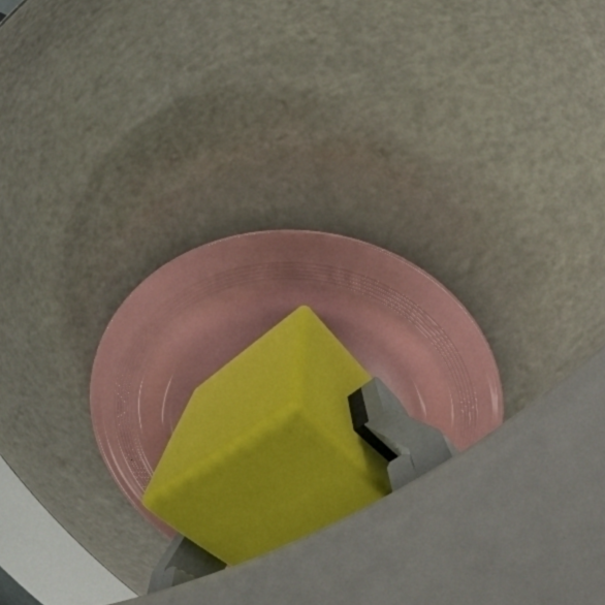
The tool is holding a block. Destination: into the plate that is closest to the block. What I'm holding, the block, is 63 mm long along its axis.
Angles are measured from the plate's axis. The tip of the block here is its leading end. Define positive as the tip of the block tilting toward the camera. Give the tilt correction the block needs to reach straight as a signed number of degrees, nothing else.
-4
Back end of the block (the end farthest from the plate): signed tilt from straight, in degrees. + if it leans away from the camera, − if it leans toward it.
4°
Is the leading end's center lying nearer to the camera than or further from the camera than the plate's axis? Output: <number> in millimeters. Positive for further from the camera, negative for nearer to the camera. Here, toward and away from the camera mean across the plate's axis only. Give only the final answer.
-34.1
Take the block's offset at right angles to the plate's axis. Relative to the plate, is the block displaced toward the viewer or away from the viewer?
Toward the viewer
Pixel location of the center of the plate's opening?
[291, 456]
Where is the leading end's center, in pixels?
[297, 401]
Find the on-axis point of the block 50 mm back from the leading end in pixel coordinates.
[289, 494]
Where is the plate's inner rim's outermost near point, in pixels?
[314, 239]
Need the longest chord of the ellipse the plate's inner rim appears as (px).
404 px
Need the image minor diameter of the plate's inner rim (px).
336 px
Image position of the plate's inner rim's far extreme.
[278, 576]
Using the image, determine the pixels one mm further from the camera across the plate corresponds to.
1.7
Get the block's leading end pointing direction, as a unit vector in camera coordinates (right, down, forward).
[0.02, -0.36, 0.93]
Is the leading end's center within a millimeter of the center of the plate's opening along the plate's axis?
No
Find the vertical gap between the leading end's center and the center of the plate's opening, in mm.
7.4 mm
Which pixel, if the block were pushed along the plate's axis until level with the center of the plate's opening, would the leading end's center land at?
[298, 392]
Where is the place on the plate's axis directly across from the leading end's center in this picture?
[290, 466]
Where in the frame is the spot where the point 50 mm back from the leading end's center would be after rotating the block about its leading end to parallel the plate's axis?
[288, 486]
